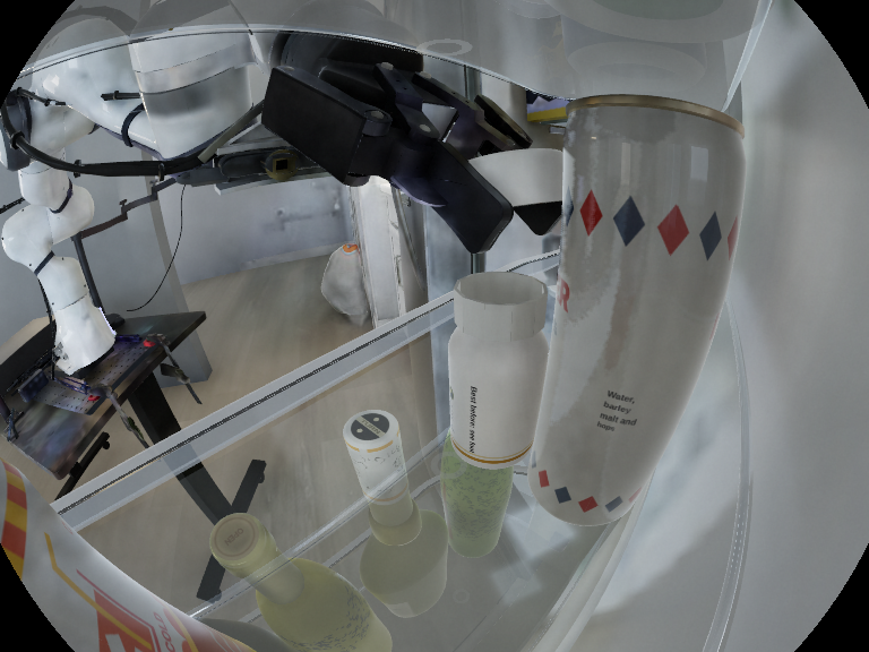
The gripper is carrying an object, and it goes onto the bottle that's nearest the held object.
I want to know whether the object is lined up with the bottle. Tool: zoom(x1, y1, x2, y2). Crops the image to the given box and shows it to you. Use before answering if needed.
zoom(400, 100, 610, 310)
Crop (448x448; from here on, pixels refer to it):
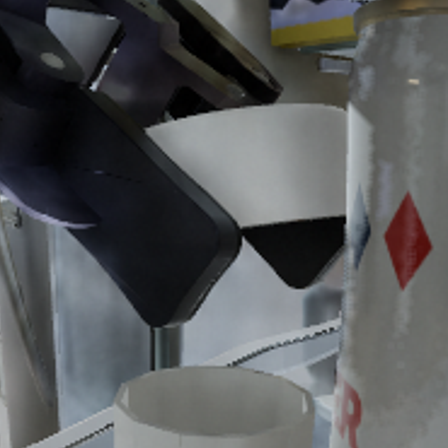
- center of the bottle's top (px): (215, 395)
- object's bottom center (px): (248, 226)
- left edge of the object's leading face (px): (130, 244)
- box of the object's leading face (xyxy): [129, 212, 367, 244]
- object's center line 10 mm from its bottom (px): (239, 173)
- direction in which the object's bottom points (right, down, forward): [0.19, 0.94, 0.30]
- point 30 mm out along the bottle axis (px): (218, 237)
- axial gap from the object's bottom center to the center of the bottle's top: 3.12 cm
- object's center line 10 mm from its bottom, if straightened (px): (249, 172)
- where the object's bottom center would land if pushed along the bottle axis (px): (244, 385)

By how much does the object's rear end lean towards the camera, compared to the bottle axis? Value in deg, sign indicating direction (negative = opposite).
-8

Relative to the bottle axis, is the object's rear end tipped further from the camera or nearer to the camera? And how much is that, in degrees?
8° further

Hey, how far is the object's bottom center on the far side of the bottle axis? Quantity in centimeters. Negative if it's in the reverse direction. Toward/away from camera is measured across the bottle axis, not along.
+0.65

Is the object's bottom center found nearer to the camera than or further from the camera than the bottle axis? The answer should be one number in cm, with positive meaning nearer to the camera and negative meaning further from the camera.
-0.65

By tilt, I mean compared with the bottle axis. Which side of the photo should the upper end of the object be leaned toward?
The right.

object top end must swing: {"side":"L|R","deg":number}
{"side":"R","deg":10}
